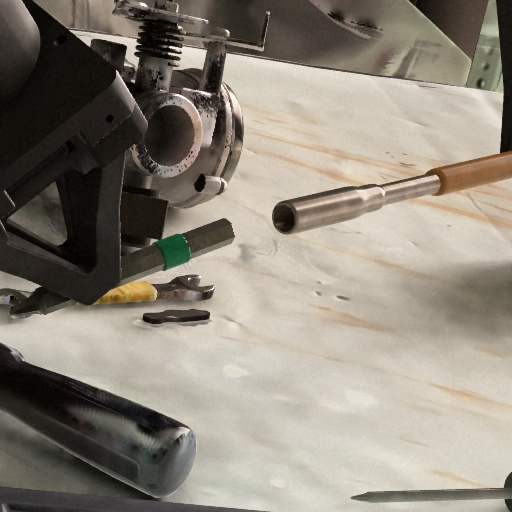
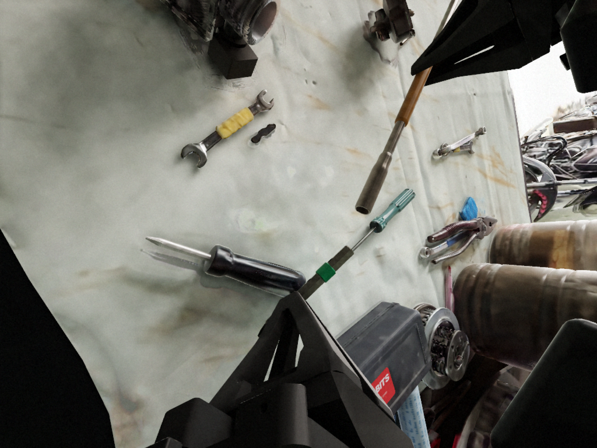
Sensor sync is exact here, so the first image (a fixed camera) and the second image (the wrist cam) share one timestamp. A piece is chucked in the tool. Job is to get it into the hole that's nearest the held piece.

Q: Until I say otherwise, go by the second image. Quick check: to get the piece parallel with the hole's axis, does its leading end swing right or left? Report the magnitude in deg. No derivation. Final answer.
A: Left, 22°
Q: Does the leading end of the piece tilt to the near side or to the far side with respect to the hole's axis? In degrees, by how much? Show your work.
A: If it were straight, the piece would be seen about 72° from end-on
It's seen about 77° from end-on
Its back end leans 77 - 72 = 5° to the far side, so its leading end points to the near side
Answer: Near side, 5°
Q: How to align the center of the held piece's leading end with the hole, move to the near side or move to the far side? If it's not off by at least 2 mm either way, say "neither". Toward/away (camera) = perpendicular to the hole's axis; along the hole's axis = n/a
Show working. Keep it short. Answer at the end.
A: The second image: leading end at x=349, y=249, hole at x=362, y=210
The first image: leading end at x=229, y=229, hole at x=284, y=218
Let g be the gap along the axis, d the offset away from the second image's camera, and s the offset to the right in the second image
s ≈ 3.1 mm
In the second image it looks 28.1 mm out along the axis: 0.89 g + 0.45 d = 28.1
In the first image it looks -0.6 mm across the axis (down is positive): 0.99 d - 0.14 s = -0.6
Solving: g = 31.7 mm, d = -0.2 mm
Answer: neither
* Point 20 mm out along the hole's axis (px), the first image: x=246, y=227
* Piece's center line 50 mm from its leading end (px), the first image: x=101, y=278
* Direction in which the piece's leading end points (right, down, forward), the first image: [0.84, -0.33, 0.43]
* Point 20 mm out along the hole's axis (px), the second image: x=352, y=233
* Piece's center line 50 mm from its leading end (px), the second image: x=297, y=299
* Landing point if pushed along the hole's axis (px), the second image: x=366, y=211
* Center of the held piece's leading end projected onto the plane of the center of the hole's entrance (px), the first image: x=289, y=215
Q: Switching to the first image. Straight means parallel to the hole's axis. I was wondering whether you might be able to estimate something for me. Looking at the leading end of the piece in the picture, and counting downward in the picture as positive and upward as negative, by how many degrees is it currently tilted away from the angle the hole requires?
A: -7°
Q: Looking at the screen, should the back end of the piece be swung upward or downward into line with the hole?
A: upward
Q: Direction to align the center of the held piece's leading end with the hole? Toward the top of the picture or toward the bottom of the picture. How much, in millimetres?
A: Down, 0.6 mm
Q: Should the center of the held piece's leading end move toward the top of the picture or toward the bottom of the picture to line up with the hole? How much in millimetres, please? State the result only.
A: Down, 0.6 mm
